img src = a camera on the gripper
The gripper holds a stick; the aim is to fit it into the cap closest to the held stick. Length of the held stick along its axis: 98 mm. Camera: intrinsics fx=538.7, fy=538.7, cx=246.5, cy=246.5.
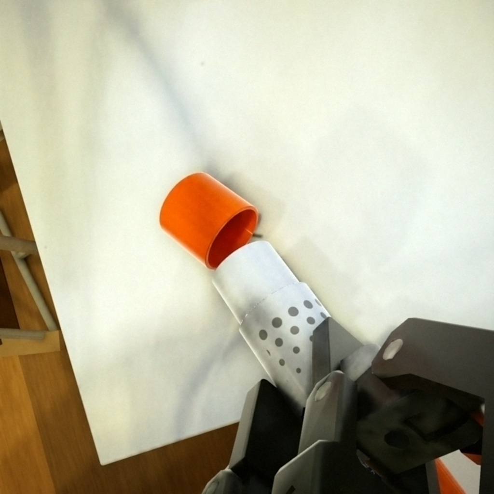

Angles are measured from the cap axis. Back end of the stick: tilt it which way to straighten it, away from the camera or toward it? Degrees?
Away from the camera, 3°
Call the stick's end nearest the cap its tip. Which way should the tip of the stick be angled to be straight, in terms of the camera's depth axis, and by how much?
Toward the camera, 3°
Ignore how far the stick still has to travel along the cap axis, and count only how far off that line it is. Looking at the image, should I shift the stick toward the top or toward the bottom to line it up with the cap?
Shift it toward the top of the image.
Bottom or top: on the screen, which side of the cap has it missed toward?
bottom
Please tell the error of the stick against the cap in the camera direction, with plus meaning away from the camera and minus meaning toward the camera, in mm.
-2 mm
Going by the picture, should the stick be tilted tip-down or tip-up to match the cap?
tip-down
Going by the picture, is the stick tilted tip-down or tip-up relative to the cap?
tip-up
